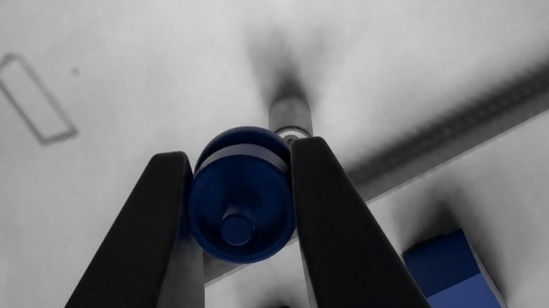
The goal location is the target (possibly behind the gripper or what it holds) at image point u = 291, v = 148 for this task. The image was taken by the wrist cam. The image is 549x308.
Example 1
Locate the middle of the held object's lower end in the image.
[248, 178]
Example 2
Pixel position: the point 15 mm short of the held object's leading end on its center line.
[241, 210]
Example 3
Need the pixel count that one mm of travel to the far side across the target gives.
5.2
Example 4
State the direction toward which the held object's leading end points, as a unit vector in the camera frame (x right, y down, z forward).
[0.08, -0.19, 0.98]
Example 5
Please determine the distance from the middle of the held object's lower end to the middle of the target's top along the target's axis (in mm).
32
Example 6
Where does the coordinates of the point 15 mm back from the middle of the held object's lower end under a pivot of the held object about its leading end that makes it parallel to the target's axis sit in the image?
[244, 234]
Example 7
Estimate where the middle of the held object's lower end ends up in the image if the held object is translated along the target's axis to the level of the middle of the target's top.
[254, 95]
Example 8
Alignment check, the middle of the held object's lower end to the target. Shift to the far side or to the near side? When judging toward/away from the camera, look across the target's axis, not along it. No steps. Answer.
far side
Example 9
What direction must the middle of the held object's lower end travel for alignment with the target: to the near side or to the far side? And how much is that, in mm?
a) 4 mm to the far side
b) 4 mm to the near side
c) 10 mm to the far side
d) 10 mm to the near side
c
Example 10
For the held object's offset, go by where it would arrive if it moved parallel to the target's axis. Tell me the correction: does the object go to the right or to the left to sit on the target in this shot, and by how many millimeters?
To the right, 6 millimeters
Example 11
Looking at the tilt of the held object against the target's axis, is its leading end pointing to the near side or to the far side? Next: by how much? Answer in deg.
11° to the far side
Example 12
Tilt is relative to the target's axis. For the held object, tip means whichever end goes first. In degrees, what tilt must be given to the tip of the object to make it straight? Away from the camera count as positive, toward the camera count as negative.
-11°
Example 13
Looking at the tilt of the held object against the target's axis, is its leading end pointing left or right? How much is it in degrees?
2° right
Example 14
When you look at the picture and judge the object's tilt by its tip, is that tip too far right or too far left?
The tip is too far right.
